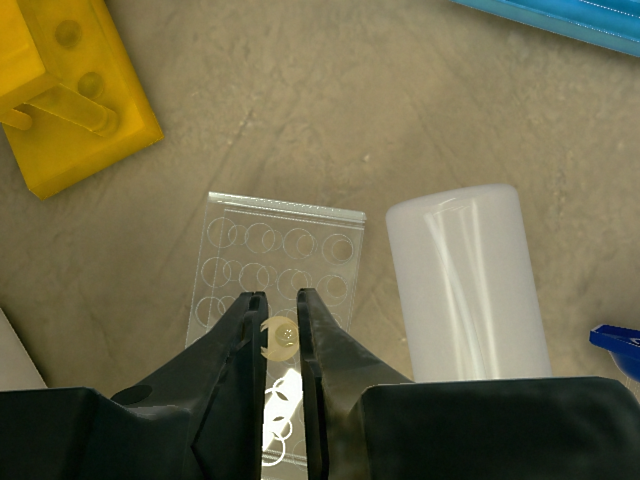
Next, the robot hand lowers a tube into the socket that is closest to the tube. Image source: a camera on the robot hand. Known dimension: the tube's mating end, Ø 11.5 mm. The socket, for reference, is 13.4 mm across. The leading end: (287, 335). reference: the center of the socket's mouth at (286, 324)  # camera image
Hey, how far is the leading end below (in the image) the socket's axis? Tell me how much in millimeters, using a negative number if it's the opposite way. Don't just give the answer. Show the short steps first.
Leading end at (287, 335), socket at (286, 324)
Gap along the axis ≈ 17.2 mm
Pushed straight in, it lands at (294, 329)
Its miss has a component of 4.0 px down in the image
Scale that way ≈ 2.22 px/mm
Offset = 4.0 / 2.22 = 1.8 mm
=> 1.8
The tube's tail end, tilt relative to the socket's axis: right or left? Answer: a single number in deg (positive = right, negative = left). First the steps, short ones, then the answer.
Leading end at (287, 335)
50 mm back along its center line: (282, 337)
If it were straight, that would be at (257, 359)
The difference has a component of 24.3 px right
At about 3.08 px/mm, that's 24.3 / 3.08 = 7.9 mm
Its tail end leans asin(7.9 / 50) = 9° that way, so its leading end points left
=> 9
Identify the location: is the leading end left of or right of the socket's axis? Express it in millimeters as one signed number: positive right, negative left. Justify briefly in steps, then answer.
Leading end at (287, 335), socket at (286, 324)
Gap along the axis ≈ 17.2 mm
Pushed straight in, it lands at (294, 329)
Its miss has a component of 7.9 px right
Scale that way ≈ 2.17 px/mm
Offset = 7.9 / 2.17 = 3.6 mm
=> 3.6
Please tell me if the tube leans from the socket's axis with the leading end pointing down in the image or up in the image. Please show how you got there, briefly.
Leading end at (287, 335)
50 mm back along its center line: (282, 337)
If it were straight, that would be at (257, 359)
The difference has a component of 22.6 px up in the image
At about 3.16 px/mm, that's 22.6 / 3.16 = 7.2 mm
Its tail end leans asin(7.2 / 50) = 8° that way, so its leading end points down in the image
=> down
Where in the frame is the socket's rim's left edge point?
(271, 324)
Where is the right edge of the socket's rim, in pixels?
(301, 325)
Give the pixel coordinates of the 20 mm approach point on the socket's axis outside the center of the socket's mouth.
(277, 331)
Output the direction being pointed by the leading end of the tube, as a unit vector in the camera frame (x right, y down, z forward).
[-0.03, 0.18, 0.98]
